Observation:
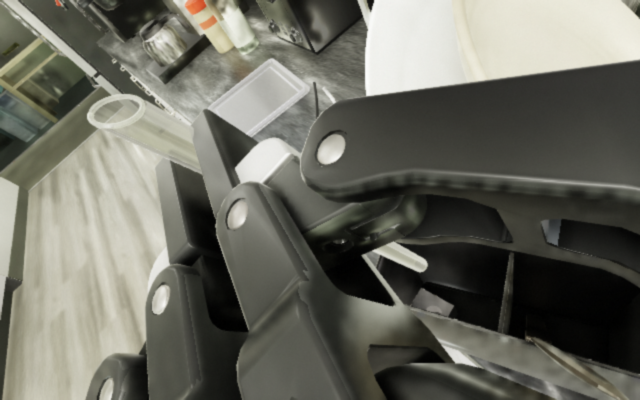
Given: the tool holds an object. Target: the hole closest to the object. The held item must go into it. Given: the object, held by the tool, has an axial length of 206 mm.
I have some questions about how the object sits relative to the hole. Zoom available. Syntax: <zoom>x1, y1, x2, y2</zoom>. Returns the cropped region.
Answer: <zoom>370, 210, 500, 340</zoom>
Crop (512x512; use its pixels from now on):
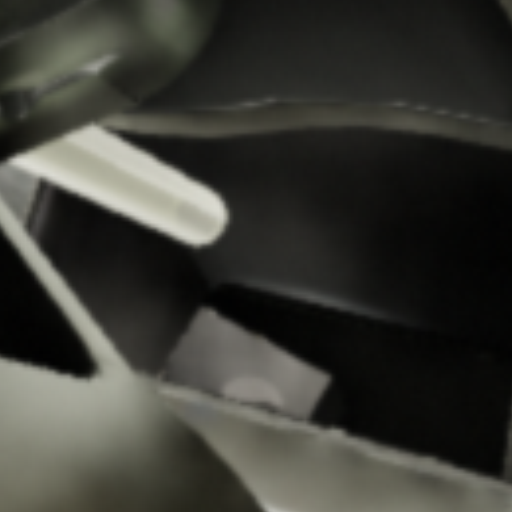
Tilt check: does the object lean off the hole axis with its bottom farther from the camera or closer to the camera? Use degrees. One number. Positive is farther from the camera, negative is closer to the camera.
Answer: +8.3
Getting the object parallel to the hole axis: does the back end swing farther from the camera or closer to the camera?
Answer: farther
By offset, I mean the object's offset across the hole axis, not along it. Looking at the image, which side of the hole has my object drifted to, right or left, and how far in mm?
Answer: Right, 9.5 mm
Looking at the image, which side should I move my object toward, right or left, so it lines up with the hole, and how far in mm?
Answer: Left, 9.5 mm
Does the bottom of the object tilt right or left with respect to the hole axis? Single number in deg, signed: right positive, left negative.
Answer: +12.6
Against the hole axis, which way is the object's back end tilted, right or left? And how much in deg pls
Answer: left, 12.6 degrees
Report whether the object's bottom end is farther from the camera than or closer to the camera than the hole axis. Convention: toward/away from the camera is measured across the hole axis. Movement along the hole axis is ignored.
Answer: farther
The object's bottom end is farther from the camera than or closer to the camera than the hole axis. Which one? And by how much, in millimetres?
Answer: farther, 3.2 mm
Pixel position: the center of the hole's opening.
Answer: (249, 406)
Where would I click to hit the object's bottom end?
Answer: (197, 216)
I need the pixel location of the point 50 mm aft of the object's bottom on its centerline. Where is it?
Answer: (87, 160)
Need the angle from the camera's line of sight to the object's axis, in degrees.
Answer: 20.0 degrees
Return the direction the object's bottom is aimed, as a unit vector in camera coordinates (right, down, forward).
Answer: [0.57, 0.32, 0.76]
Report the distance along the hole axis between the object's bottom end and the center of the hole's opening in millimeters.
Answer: Unclear from this far: roughly 77 to 110 mm. A closer look would help.
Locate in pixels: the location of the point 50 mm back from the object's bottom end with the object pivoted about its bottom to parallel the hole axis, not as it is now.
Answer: (129, 84)
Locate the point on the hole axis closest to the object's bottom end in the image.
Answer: (157, 256)
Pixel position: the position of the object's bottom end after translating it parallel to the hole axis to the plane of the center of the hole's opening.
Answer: (280, 376)
